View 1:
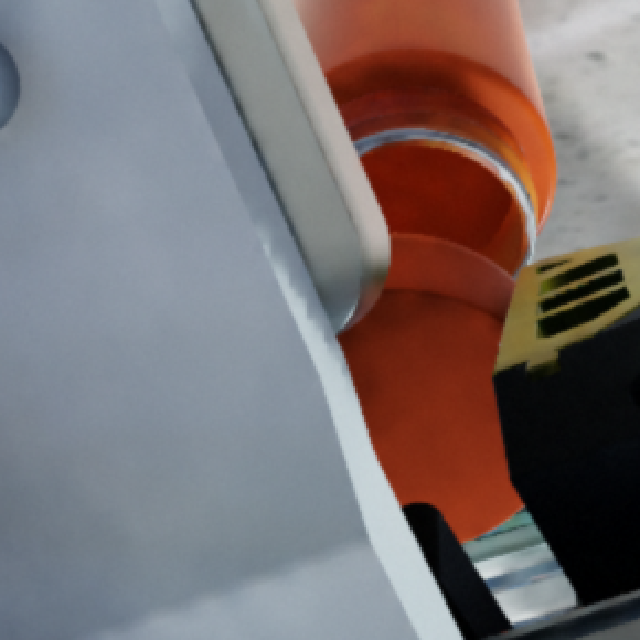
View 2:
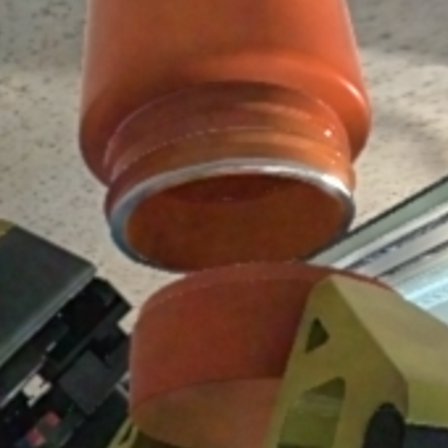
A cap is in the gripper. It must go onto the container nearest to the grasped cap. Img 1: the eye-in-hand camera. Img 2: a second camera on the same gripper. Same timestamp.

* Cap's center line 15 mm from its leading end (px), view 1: (396, 420)
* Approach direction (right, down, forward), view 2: [-0.11, -0.94, 0.31]
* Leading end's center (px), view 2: (275, 328)
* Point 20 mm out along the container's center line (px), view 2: (244, 346)
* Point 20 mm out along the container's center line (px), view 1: (416, 318)
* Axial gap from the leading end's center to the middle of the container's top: 12.7 mm
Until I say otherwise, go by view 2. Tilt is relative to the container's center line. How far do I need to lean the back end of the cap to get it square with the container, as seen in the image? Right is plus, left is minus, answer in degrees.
5.6°
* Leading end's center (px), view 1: (398, 366)
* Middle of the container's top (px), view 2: (233, 230)
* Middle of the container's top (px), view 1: (413, 242)
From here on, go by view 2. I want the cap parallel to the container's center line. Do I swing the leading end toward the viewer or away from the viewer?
Toward
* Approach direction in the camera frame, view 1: [-0.03, -0.64, 0.77]
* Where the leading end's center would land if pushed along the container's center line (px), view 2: (268, 263)
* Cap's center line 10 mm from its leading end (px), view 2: (276, 380)
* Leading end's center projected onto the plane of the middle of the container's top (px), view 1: (397, 318)
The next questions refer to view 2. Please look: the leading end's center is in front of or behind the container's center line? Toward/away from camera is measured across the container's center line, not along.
Behind
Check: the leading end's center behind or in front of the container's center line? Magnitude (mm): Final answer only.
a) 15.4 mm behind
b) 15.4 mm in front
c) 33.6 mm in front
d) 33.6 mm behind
a
